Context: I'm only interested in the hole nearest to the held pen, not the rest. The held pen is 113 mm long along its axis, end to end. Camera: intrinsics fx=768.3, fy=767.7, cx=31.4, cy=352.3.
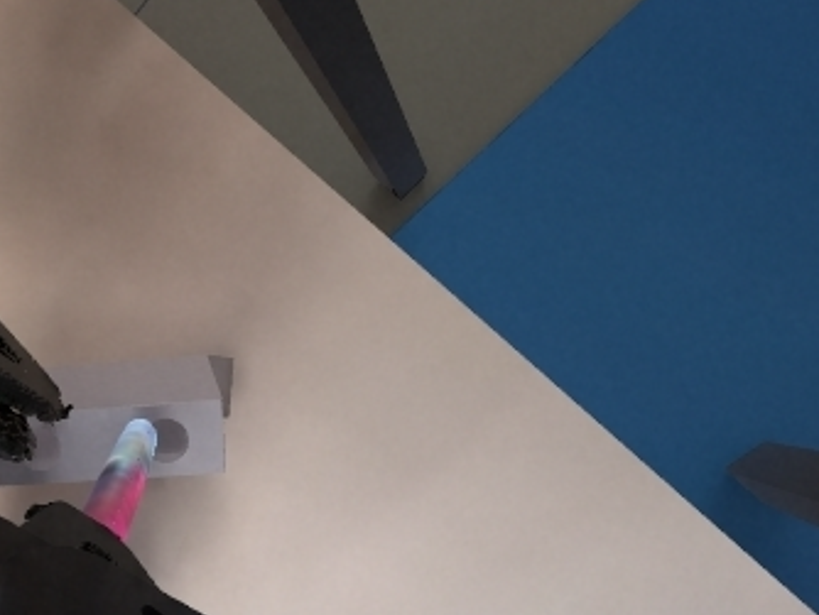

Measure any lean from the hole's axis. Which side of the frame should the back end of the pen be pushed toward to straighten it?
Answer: Right
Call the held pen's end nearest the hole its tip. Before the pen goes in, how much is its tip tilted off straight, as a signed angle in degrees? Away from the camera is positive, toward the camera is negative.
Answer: +7°
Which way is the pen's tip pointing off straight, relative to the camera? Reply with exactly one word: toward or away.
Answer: away
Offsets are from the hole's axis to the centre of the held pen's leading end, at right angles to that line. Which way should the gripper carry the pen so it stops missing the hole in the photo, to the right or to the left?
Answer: It should carry it to the right.
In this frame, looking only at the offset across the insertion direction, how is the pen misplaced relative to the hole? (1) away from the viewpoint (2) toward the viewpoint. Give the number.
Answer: 2
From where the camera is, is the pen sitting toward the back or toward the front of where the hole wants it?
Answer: front
